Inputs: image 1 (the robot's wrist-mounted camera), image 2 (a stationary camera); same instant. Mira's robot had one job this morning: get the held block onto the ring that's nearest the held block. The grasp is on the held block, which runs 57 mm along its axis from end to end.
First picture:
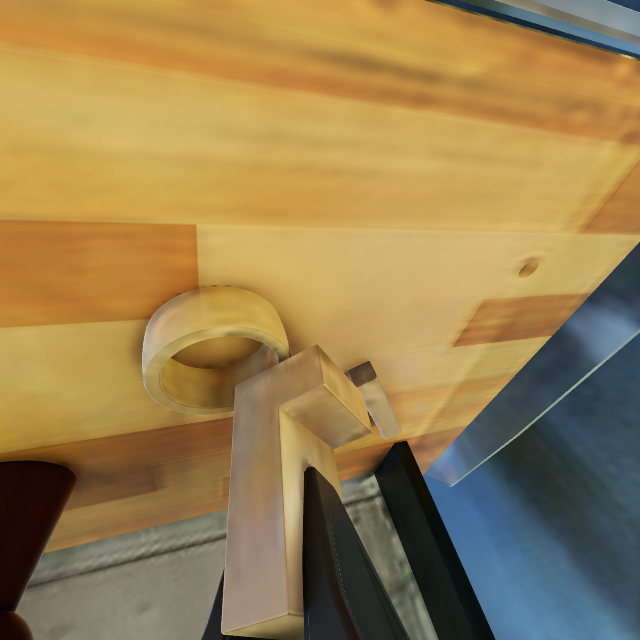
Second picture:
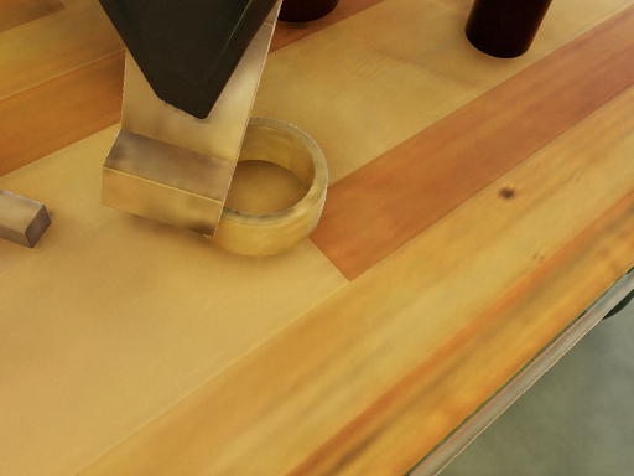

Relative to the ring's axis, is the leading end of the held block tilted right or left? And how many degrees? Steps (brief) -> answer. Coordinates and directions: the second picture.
Leading end at (172,182)
20 mm back along its center line: (181,129)
If it were straight, that would be at (166,131)
The difference has a component of 15.4 px right
At about 4.17 px/mm, that's 15.4 / 4.17 = 3.7 mm
Its rear end leans asin(3.7 / 20) = 11° that way, so its leading end points left
=> 11° left
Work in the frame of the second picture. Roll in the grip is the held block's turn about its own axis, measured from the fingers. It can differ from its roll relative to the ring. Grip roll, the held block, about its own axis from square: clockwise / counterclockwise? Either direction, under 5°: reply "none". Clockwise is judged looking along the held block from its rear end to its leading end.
none
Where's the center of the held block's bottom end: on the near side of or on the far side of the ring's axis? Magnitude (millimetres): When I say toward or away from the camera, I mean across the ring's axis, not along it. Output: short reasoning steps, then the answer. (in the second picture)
The second picture: leading end at (172,182), ring at (258,167)
The first picture: leading end at (301,389), ring at (222,376)
Let g be the gap along the axis, d the offset away from the second picture's camera, and s the offset to the right in the second picture
s ≈ -23.6 mm
In the second picture it looks -5.3 mm out along the axis: 0.64 g + 0.77 d + 0.08 s = -5.3
In the first picture it looks 23.1 mm across the axis (right is positive): -0.63 d - 0.78 s = 23.1
Solving: g = 3.6 mm, d = -7.4 mm
=> 7.4 mm to the near side
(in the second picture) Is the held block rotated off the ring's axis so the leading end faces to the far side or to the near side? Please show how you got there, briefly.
Leading end at (172,182)
20 mm back along its center line: (181,129)
If it were straight, that would be at (166,131)
The difference has a component of 2.9 px to the far side
At about 3.04 px/mm, that's 2.9 / 3.04 = 1.0 mm
Its rear end leans asin(1.0 / 20) = 3° that way, so its leading end points to the near side
=> Near side
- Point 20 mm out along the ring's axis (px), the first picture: (231,440)
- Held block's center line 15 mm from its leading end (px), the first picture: (306,431)
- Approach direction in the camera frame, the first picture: [-0.29, -0.70, 0.65]
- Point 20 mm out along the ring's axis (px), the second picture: (260,118)
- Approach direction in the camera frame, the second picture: [-0.11, 0.55, 0.83]
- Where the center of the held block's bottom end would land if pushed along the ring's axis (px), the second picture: (173,190)
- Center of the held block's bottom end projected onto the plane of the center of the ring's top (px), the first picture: (298,379)
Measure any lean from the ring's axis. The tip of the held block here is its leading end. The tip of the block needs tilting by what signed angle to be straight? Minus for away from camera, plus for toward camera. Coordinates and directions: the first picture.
+6°
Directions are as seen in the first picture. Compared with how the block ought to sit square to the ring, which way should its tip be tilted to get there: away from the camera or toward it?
Toward it
